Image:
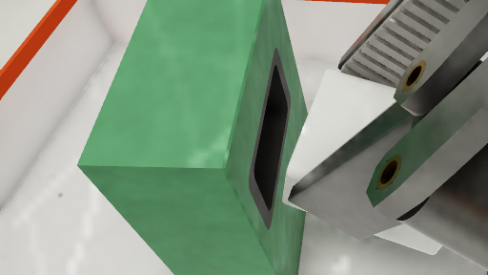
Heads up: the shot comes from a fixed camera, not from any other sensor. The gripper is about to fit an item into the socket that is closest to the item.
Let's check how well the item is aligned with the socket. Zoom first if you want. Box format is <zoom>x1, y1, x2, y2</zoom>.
<zoom>150, 0, 420, 270</zoom>
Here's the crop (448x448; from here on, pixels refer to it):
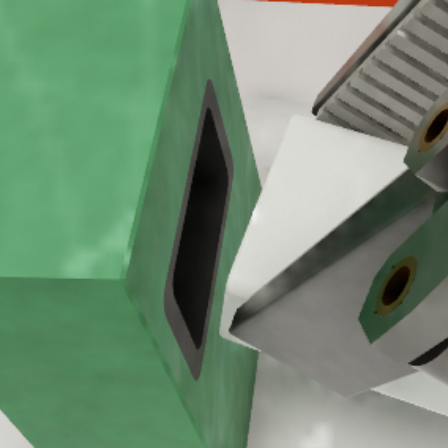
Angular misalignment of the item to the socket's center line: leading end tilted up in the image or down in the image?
up
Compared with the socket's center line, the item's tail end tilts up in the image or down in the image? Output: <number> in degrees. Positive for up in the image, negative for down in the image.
-17
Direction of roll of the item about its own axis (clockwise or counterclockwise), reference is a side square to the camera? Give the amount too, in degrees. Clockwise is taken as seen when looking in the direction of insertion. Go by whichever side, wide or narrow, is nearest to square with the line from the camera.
34° clockwise
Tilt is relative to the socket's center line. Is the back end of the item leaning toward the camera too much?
No
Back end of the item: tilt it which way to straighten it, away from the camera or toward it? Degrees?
Toward the camera, 6°
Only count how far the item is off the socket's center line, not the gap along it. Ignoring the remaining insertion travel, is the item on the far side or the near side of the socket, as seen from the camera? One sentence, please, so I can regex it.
It is on the far side.
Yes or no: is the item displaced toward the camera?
No
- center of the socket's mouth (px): x=203, y=225
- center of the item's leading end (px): x=255, y=223
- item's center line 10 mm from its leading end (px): x=306, y=239
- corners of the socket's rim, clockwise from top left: x=208, y=100, x=229, y=177, x=199, y=356, x=170, y=288
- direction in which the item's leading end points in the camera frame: [-0.93, -0.30, 0.19]
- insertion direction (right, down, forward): [-0.95, 0.00, 0.30]
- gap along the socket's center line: 9 mm
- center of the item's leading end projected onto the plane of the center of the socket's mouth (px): x=210, y=223
